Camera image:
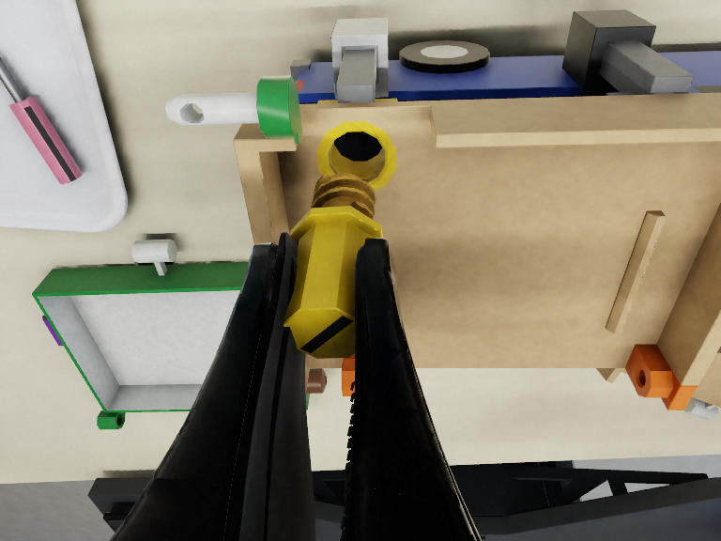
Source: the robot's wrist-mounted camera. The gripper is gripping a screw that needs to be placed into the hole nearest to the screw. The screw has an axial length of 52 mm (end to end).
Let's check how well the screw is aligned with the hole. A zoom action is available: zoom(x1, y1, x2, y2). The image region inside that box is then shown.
zoom(130, 40, 520, 430)
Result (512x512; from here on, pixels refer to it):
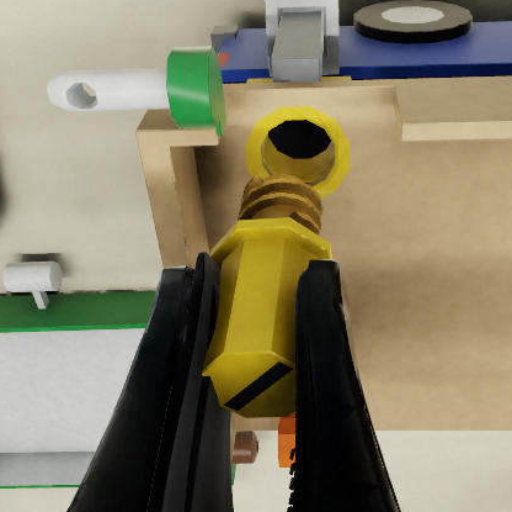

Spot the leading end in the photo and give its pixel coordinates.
[283, 198]

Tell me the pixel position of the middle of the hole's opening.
[297, 157]

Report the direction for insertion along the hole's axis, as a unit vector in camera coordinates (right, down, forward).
[0.04, -0.61, 0.79]

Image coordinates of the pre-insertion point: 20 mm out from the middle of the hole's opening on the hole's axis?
[294, 194]

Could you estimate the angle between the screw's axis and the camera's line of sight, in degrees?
38 degrees

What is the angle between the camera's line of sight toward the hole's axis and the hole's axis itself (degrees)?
26 degrees

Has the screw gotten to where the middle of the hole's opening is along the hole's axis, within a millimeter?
No

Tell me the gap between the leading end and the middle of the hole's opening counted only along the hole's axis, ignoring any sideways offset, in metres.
0.027 m

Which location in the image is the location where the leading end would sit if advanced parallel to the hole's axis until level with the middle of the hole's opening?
[289, 148]

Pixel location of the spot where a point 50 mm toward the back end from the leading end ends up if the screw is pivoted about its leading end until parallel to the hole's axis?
[265, 346]

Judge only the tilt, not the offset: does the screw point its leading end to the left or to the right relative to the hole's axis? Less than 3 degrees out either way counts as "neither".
neither

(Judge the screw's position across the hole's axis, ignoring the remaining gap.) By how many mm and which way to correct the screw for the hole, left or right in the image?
2 mm right

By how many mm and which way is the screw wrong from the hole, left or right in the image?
2 mm left

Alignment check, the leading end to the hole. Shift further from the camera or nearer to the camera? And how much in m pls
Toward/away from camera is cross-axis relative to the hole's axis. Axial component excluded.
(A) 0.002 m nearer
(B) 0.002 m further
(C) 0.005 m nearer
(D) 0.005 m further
B

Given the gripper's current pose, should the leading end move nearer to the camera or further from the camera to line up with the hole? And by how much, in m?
Further, 0.002 m

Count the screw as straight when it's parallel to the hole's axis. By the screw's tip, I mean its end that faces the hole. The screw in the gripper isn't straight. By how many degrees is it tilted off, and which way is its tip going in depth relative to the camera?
9°, tip toward the camera

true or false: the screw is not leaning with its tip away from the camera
true
